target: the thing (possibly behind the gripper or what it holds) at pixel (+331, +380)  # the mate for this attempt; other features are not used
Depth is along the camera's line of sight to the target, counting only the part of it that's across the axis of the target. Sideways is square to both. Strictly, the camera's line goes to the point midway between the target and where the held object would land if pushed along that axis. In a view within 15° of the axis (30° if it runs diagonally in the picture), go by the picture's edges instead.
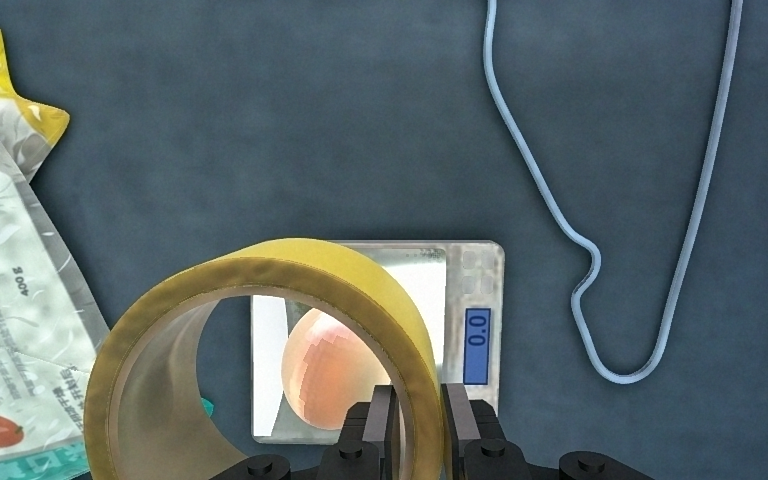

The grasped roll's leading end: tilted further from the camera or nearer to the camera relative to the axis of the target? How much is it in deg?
1° nearer
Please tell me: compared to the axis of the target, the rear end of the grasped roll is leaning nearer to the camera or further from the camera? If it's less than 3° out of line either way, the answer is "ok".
ok
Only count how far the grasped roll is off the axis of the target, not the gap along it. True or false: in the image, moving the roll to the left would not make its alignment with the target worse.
False
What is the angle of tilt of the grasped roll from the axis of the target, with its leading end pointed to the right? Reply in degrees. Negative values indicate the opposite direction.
0
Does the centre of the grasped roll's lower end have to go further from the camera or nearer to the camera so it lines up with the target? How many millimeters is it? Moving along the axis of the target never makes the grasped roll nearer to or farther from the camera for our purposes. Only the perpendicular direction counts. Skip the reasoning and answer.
3 mm further
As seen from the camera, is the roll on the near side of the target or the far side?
near
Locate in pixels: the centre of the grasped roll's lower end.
(300, 371)
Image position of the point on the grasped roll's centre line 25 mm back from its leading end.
(283, 398)
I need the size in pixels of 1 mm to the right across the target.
2.5
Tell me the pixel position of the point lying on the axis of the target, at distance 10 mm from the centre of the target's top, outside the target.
(327, 390)
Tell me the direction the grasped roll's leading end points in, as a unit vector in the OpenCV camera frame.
[0.06, -0.10, 0.99]
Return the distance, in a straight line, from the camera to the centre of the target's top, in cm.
21.4 cm
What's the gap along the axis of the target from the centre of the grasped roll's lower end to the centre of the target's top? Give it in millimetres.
12 mm
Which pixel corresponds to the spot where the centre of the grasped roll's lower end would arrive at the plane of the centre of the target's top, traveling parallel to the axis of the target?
(306, 361)
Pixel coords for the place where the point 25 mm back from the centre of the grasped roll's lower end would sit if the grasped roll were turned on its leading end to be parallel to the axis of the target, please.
(284, 398)
